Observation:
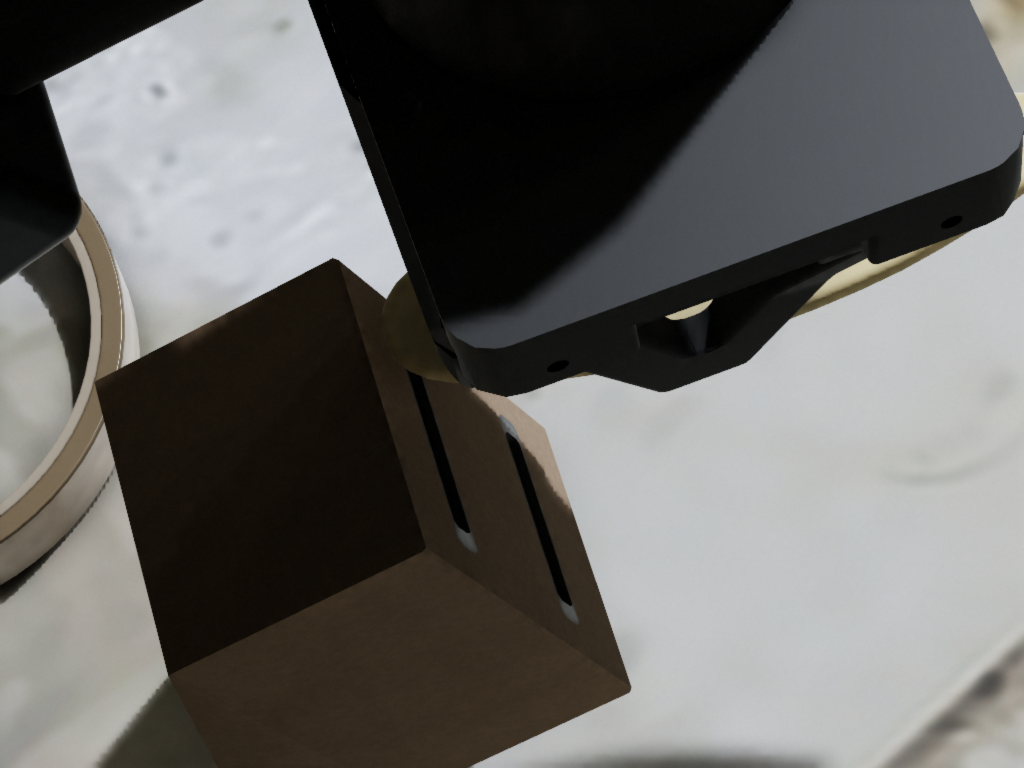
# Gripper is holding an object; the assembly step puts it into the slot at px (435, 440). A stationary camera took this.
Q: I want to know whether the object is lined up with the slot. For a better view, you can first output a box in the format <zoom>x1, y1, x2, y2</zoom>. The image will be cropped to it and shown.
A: <zoom>150, 120, 710, 680</zoom>
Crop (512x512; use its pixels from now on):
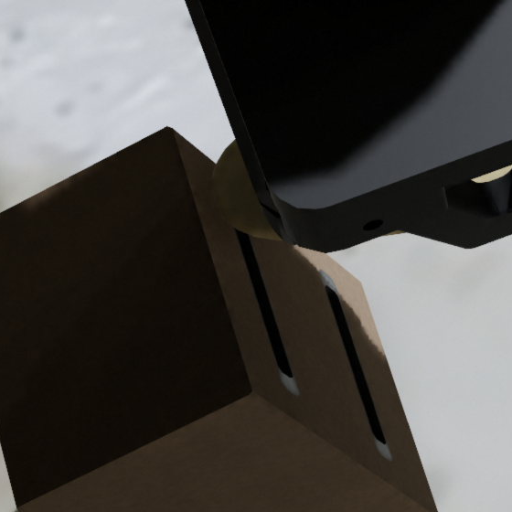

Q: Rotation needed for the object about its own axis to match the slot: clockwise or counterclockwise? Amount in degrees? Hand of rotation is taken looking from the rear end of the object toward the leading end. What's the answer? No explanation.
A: 0°

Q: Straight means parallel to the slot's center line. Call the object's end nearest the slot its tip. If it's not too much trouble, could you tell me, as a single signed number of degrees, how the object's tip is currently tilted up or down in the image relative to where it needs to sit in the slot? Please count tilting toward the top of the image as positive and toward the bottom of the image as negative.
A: +9°

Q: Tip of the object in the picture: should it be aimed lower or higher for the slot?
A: lower

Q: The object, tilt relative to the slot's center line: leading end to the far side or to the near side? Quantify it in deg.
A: Near side, 19°

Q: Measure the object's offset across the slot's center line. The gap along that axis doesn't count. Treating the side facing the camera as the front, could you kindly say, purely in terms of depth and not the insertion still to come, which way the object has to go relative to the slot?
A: Toward the back

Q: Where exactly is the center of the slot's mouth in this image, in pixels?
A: [260, 292]

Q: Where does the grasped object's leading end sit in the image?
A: [216, 200]

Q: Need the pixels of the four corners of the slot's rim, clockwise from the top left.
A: [228, 207], [243, 219], [294, 380], [279, 370]

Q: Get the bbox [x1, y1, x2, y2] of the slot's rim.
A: [228, 207, 294, 380]

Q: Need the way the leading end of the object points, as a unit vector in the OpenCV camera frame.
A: [-0.95, 0.31, -0.08]

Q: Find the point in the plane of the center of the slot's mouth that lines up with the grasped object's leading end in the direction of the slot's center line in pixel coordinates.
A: [201, 208]
